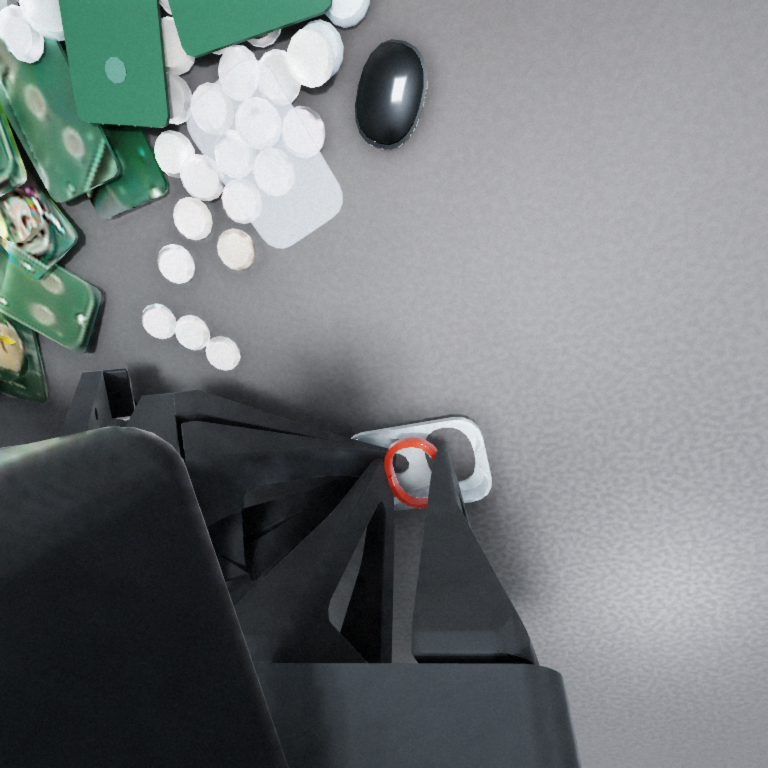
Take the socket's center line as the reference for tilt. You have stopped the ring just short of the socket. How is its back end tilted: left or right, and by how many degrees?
Left, 3°
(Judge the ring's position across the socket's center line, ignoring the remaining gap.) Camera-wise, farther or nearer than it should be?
Nearer
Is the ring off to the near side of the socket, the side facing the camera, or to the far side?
near
